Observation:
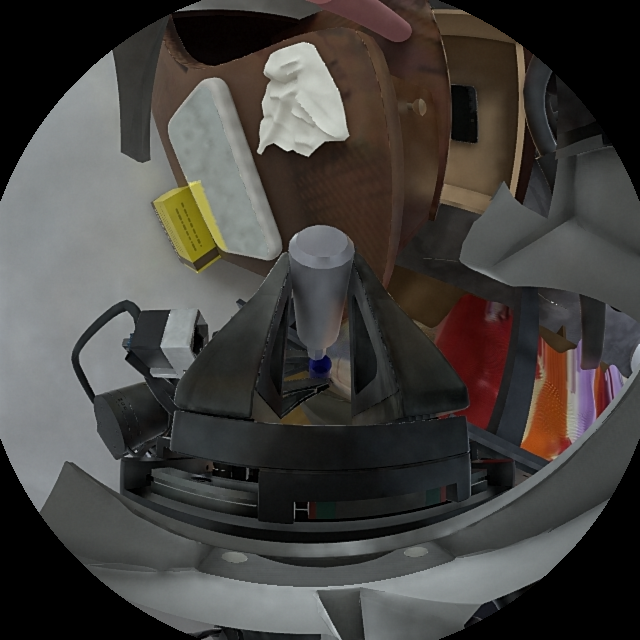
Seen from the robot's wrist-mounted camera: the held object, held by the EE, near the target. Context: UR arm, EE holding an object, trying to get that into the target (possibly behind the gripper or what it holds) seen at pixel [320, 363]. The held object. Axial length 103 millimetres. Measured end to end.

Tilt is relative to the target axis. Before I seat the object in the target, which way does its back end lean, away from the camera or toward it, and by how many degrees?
Toward the camera, by 5 degrees.
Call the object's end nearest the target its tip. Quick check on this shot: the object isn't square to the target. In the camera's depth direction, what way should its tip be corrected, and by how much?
Toward the camera, 5°
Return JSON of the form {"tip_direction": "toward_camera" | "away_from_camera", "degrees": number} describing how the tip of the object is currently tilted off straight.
{"tip_direction": "away_from_camera", "degrees": 5}
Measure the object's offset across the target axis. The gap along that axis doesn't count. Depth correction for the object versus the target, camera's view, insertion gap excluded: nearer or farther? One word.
nearer
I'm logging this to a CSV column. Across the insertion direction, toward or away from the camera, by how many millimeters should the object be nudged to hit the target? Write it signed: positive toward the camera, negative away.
4.1
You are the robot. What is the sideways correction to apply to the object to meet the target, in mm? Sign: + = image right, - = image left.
+3.5 mm
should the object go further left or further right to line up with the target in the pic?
further right
